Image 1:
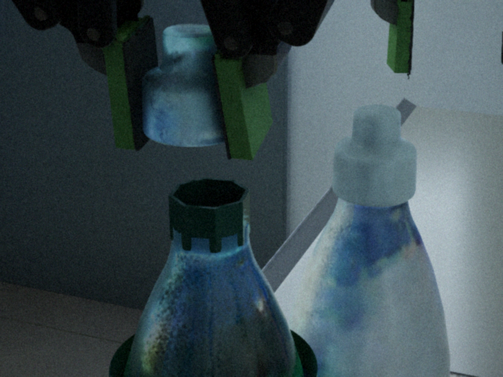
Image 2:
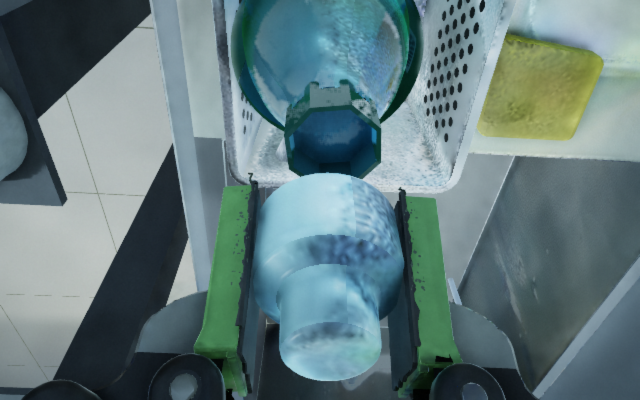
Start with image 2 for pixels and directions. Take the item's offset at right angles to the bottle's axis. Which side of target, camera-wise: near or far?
Far.
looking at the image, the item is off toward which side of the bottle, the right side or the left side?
the left side
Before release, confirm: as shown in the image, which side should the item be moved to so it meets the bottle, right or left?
Right
